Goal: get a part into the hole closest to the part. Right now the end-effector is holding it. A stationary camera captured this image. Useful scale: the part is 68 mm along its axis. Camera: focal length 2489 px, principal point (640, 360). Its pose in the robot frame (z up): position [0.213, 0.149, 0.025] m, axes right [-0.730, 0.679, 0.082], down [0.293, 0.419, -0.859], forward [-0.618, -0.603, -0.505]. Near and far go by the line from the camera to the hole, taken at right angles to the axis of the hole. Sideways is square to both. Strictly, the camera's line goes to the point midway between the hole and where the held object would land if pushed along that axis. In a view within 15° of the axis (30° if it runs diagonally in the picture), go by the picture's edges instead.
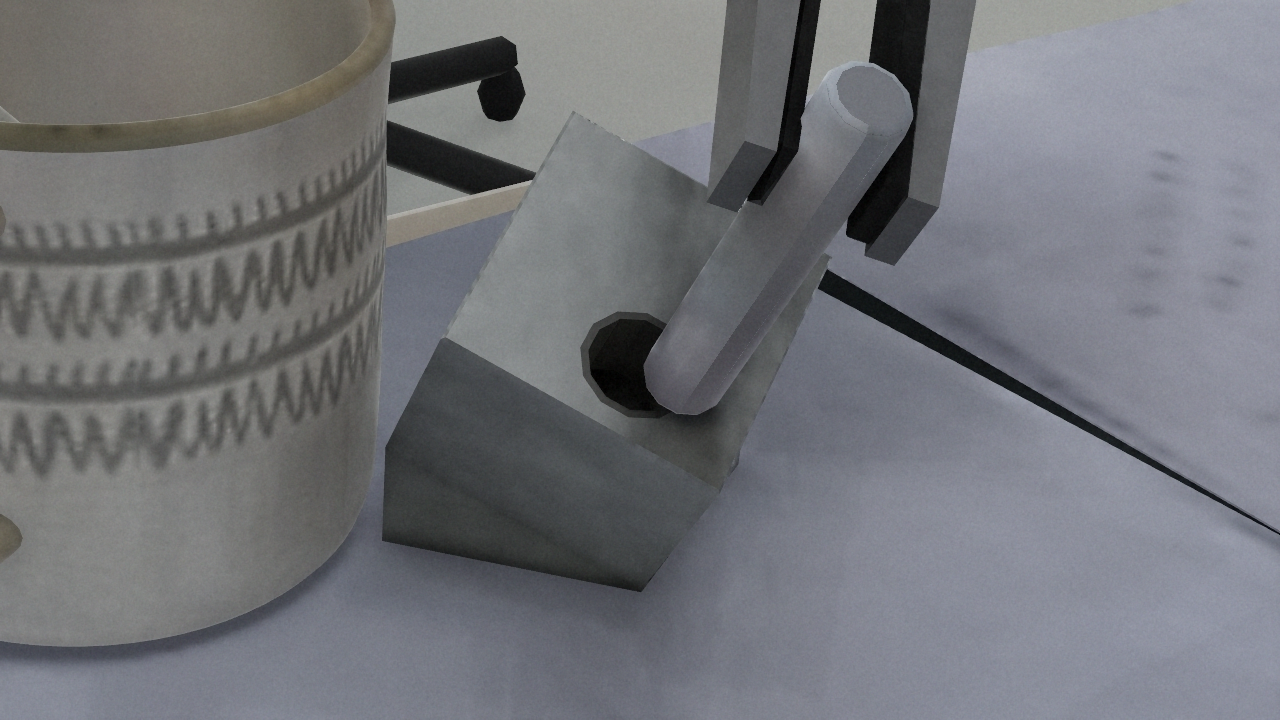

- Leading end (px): (680, 382)
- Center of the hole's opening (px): (638, 364)
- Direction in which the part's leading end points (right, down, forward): [-0.32, 0.51, 0.80]
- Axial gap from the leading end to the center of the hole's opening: 1.7 mm
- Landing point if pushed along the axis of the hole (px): (676, 387)

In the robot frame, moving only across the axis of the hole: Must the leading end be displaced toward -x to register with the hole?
No

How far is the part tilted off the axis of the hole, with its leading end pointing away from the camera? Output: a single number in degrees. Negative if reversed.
-5

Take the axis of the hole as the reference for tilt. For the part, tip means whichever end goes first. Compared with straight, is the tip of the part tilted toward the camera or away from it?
The tip is tilted 5° toward the camera.

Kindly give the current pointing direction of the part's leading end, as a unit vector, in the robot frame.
[-0.11, -0.49, -0.87]

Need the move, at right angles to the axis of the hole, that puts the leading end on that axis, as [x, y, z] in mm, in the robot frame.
[3.1, -4.9, 2.5]

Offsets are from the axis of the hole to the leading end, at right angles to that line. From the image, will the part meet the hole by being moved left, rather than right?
Yes
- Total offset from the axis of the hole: 6.3 mm
